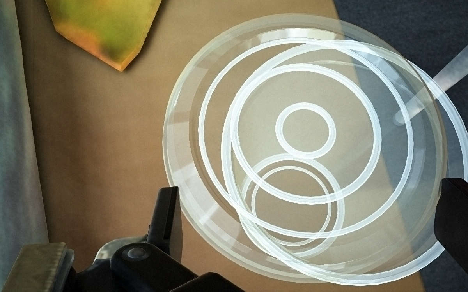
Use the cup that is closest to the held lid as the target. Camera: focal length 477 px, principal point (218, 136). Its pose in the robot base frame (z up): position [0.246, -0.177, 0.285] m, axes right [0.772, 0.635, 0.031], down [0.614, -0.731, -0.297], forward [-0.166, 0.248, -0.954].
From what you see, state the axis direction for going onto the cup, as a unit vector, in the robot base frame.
[0.00, 0.00, -1.00]

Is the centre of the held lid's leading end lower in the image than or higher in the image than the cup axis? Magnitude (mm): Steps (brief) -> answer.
Leading end at (301, 138), cup at (349, 152)
Gap along the axis ≈ 7.3 mm
Pushed straight on, it lands at (297, 144)
Its miss has a component of 7.3 px up in the image
Scale that way ≈ 2.65 px/mm
Offset = 7.3 / 2.65 = 2.8 mm
=> Higher, 2.8 mm

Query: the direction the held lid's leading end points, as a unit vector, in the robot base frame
[0.05, -0.05, -1.00]

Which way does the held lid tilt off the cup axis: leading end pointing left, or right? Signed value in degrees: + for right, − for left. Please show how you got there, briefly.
Leading end at (301, 138)
10 mm back along its center line: (306, 127)
If it were straight, that would be at (307, 129)
The difference has a component of 0.3 px left
At about 3.01 px/mm, that's 0.3 / 3.01 = 0.1 mm
Its tail end leans asin(0.1 / 10) = 1° that way, so its leading end points right
=> 1

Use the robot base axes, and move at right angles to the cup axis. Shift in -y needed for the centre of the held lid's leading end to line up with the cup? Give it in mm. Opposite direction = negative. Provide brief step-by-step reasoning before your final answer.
Move right ≈ 18.7 mm, along [0.77, 0.64, 0.00]
Move down in the image ≈ 2.8 mm, along [0.64, -0.77, 0.00]
y: 18.7 × 0.64 + 2.8 × -0.77 = 9.8 mm
=> -9.8

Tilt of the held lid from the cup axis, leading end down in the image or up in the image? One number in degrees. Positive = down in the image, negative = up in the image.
4

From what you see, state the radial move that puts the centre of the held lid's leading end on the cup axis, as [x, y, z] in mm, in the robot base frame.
[16.2, 9.8, 0.0]
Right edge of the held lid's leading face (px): (438, 139)
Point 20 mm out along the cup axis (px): (367, 136)
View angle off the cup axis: 23°
